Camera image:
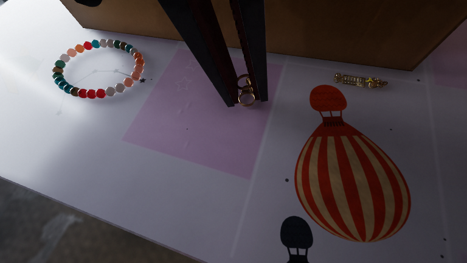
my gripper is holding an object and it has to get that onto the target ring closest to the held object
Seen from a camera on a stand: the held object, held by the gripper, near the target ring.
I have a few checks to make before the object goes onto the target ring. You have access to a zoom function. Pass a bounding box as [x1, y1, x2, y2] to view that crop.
[190, 40, 290, 140]
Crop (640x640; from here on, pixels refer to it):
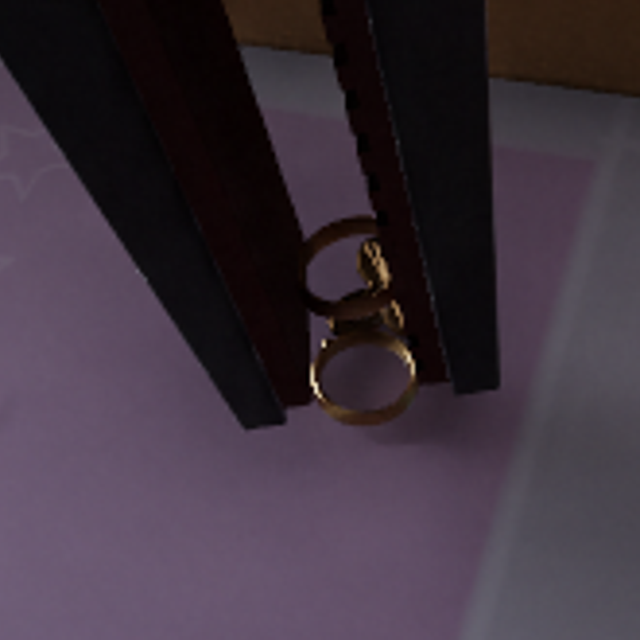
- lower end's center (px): (358, 274)
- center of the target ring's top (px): (361, 370)
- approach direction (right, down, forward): [0.10, 0.45, 0.89]
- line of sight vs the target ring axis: 37°
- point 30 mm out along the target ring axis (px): (349, 169)
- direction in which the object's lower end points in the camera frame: [0.25, 0.48, 0.84]
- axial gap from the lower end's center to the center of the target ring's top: 15.9 mm
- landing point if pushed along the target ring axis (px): (363, 369)

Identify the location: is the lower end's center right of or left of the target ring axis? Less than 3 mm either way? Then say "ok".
ok

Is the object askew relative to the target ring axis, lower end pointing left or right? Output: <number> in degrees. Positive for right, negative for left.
+9

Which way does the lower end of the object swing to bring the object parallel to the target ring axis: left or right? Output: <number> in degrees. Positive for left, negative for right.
+9
